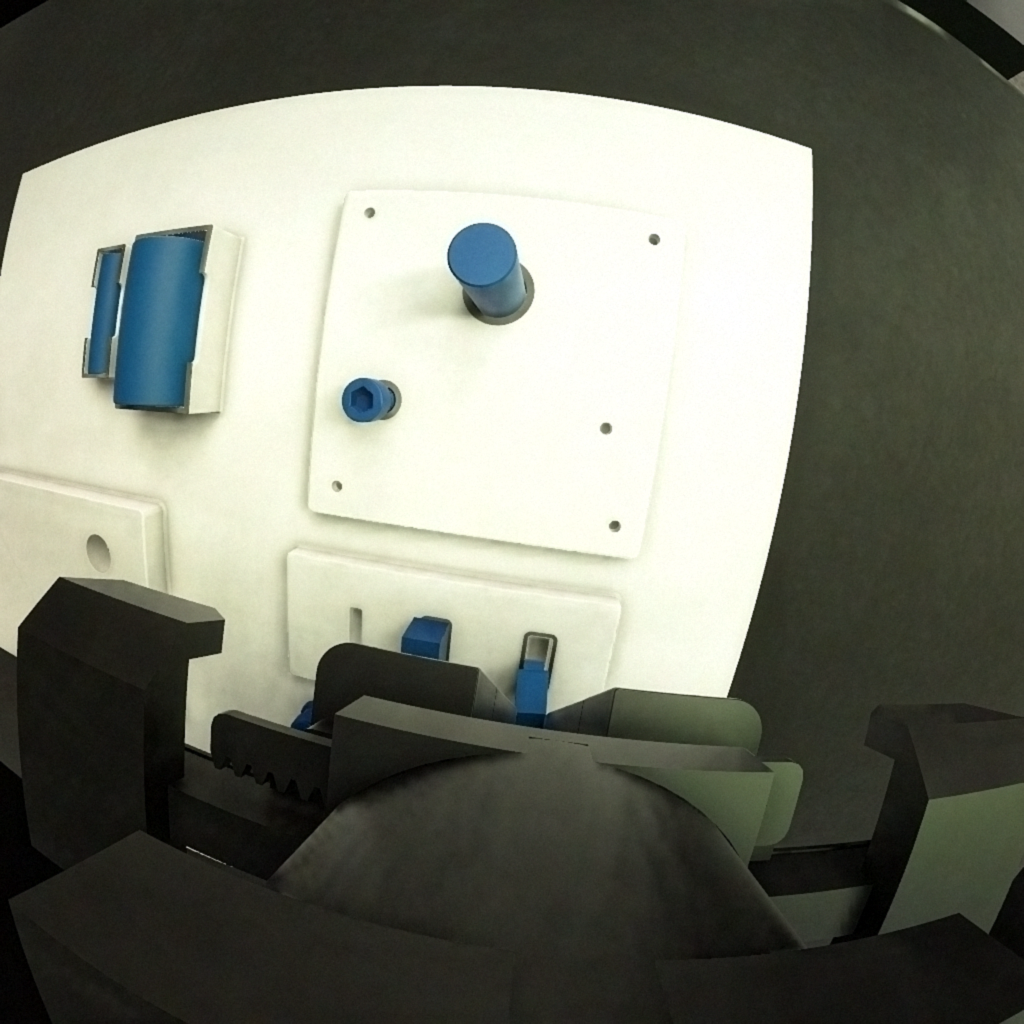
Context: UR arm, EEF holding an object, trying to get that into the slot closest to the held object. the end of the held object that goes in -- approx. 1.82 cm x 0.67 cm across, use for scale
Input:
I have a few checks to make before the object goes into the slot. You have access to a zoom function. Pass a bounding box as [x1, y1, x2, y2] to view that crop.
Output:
[470, 590, 610, 730]
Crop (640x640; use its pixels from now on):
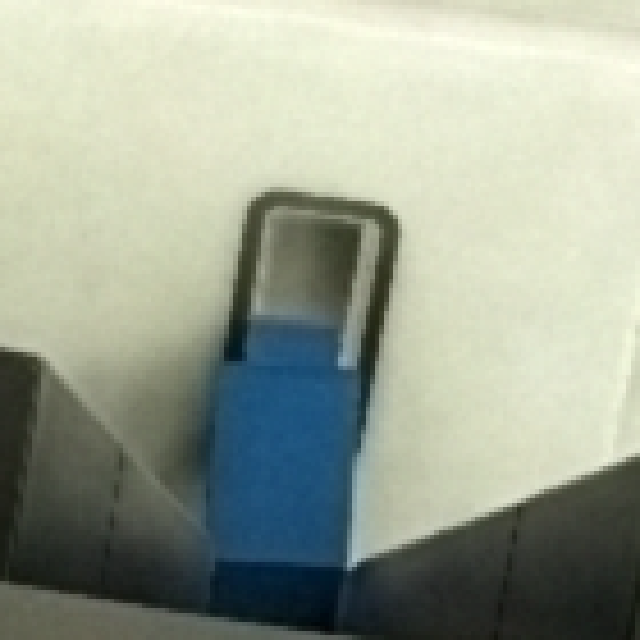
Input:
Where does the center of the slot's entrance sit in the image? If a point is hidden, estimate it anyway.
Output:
[304, 335]
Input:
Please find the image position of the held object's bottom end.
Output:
[291, 424]
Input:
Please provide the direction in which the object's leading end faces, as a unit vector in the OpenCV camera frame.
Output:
[0.09, -0.21, 0.97]
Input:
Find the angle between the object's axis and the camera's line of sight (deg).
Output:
31°
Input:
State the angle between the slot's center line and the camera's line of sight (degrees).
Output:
28°
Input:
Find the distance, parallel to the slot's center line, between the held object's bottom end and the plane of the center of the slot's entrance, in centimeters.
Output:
0.29 cm
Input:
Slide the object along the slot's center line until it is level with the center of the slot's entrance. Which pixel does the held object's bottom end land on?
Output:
[292, 405]
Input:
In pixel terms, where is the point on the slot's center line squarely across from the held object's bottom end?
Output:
[303, 354]
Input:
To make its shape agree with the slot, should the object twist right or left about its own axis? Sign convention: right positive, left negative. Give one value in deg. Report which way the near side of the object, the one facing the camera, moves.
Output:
+6
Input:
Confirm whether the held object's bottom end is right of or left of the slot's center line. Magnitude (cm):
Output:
Left, 0.05 cm
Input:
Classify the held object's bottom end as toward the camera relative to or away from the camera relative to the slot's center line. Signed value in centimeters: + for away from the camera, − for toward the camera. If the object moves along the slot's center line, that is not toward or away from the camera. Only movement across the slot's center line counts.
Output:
+0.60
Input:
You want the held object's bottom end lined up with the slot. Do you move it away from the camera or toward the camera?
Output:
Toward
